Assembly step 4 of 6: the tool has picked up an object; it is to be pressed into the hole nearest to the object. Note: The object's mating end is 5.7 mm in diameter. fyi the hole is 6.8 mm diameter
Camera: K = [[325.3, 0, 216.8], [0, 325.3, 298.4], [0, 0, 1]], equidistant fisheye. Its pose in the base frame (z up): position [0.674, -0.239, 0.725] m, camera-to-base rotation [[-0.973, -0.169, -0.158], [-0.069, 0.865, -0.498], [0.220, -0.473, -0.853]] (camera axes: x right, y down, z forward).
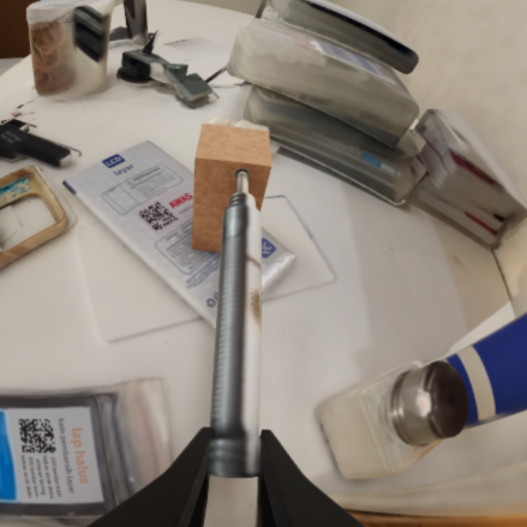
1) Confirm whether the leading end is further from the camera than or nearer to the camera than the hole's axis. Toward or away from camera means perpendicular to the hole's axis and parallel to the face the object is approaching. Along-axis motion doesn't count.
Nearer

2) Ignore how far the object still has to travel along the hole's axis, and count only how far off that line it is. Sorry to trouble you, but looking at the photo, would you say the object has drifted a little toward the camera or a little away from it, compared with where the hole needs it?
toward

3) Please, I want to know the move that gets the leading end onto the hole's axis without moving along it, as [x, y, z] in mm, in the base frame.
[-0.7, 0.0, -3.3]

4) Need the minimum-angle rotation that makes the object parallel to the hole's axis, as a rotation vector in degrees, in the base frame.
[6, 0, -2]

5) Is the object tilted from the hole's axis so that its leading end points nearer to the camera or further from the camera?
Nearer

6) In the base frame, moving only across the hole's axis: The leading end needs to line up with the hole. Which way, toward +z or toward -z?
-z

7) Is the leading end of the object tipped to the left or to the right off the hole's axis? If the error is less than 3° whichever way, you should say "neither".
neither

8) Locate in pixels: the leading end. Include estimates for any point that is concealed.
(242, 175)

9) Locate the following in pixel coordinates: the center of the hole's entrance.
(242, 174)

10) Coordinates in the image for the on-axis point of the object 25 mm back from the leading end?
(241, 213)

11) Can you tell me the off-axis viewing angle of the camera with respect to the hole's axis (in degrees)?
38.1

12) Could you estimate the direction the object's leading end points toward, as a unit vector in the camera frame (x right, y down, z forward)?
[0.06, -0.91, 0.40]

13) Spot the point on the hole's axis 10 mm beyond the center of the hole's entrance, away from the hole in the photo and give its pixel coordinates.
(241, 187)

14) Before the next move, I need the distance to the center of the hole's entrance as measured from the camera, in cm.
16.9 cm

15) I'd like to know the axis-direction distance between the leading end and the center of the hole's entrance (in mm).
5

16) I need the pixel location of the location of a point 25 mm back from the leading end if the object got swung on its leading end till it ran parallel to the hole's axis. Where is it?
(241, 209)

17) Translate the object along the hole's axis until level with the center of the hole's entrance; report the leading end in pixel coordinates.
(242, 169)

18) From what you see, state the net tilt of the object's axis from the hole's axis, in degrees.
6.2
